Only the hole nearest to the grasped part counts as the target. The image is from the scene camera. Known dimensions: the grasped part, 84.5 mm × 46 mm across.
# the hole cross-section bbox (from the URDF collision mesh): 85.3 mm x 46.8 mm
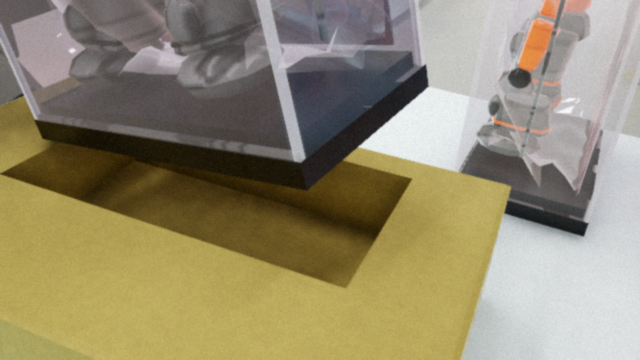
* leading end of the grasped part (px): [222, 114]
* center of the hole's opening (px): [214, 176]
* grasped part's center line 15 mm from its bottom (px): [205, 53]
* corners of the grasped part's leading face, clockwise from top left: [42, 138], [175, 71], [428, 86], [306, 190]
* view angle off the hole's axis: 60°
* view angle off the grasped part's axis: 70°
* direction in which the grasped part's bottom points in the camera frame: [0.19, 0.86, 0.47]
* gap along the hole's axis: 0.0137 m
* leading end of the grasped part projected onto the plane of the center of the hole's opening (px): [223, 165]
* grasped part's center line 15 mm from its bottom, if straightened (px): [222, 53]
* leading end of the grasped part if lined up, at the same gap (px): [213, 124]

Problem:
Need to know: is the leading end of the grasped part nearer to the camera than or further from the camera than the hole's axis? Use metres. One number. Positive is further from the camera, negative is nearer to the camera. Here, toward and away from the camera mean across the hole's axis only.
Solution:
0.0054

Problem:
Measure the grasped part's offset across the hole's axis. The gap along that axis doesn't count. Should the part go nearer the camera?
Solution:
Yes

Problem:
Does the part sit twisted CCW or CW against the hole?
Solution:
It sits twisted 12° CW.

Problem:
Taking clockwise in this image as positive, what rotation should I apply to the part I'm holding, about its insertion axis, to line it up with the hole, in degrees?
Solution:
-12°

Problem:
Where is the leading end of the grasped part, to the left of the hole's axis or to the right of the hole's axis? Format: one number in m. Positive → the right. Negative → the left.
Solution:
0.0022

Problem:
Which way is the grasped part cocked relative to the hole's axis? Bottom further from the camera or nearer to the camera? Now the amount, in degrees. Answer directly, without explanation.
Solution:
4° nearer

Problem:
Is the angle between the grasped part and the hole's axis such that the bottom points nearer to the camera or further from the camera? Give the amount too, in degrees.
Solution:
4° nearer

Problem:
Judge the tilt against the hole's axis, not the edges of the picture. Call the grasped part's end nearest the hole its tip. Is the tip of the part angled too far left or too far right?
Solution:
Too far right

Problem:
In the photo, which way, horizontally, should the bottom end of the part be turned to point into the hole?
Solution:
Left
